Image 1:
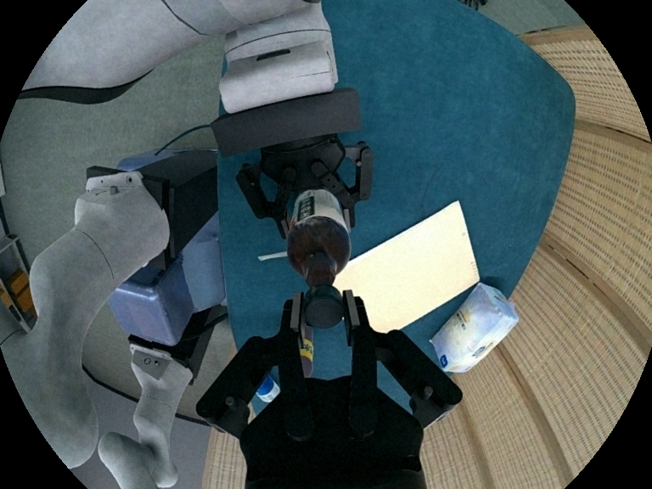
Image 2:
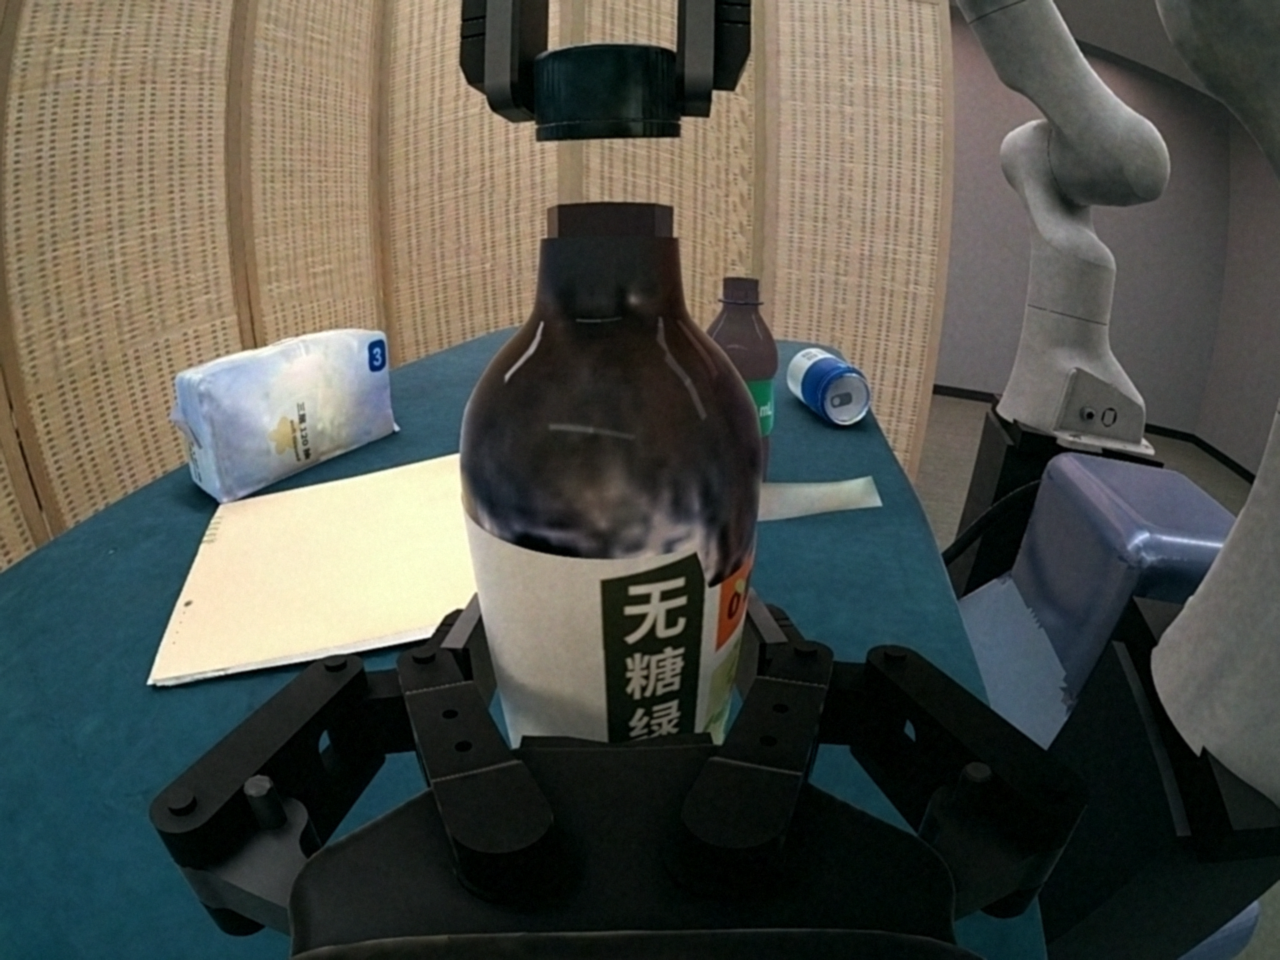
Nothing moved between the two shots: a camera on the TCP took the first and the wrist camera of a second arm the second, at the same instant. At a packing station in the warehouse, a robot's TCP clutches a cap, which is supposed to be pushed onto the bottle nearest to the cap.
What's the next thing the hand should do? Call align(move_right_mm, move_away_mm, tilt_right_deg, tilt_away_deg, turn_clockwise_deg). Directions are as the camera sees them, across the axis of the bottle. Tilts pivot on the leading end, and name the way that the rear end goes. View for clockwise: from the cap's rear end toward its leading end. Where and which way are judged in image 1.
align(-1.7, -8.2, 0, 10, 0)

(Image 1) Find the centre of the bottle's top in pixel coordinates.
[320, 280]

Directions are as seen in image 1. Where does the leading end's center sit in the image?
[323, 300]

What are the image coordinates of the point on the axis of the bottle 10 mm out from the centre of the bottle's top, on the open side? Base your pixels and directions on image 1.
[320, 288]

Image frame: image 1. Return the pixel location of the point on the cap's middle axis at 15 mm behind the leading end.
[324, 310]

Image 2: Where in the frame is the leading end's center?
[608, 138]

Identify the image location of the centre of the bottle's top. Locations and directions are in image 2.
[610, 205]

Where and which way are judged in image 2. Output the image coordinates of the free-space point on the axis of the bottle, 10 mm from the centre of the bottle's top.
[610, 156]

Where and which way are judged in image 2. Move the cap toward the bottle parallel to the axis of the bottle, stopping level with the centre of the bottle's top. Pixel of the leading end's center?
[607, 208]

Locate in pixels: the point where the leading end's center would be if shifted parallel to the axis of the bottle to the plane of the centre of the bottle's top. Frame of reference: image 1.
[322, 287]
